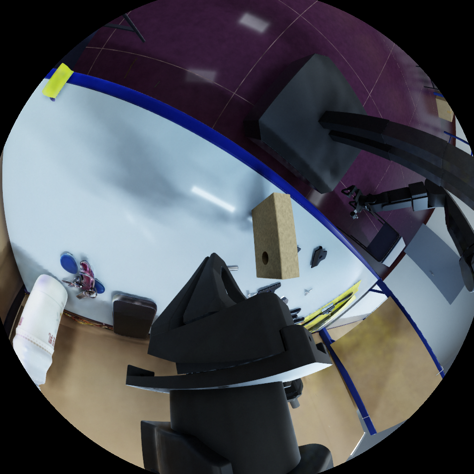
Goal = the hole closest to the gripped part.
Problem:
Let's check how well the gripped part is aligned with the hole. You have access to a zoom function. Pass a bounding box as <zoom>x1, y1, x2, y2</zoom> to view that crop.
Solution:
<zoom>210, 200, 310, 300</zoom>
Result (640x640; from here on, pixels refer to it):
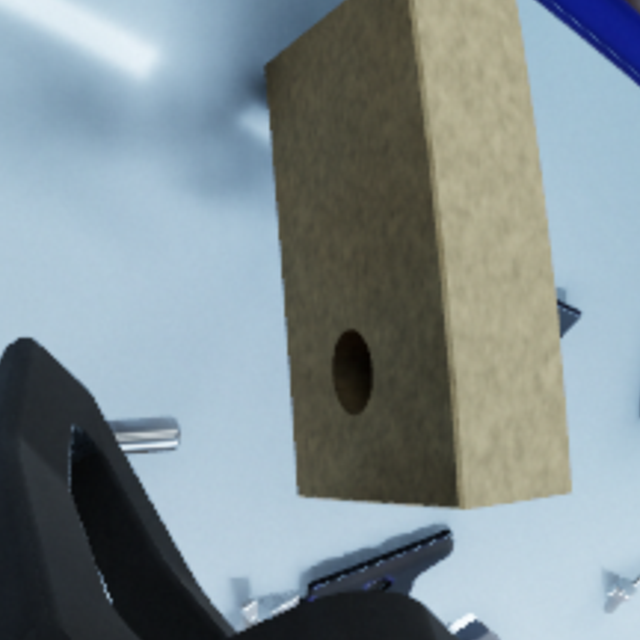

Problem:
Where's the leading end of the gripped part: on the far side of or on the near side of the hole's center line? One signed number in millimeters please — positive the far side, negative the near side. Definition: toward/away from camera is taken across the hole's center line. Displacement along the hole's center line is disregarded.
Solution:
-0.6

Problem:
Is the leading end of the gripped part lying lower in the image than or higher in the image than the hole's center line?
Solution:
lower

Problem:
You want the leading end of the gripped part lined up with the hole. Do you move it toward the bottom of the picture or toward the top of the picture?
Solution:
up

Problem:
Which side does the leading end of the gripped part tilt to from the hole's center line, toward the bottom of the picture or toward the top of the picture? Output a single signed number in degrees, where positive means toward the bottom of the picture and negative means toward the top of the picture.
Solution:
-0.6
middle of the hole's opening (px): [352, 372]
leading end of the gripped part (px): [177, 433]
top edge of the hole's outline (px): [349, 329]
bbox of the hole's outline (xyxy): [332, 329, 372, 415]
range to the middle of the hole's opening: 16.5 cm
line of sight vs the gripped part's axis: 74.4 degrees
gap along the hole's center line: 28.2 mm
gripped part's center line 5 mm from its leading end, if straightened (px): [142, 435]
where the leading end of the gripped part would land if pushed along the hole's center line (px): [357, 419]
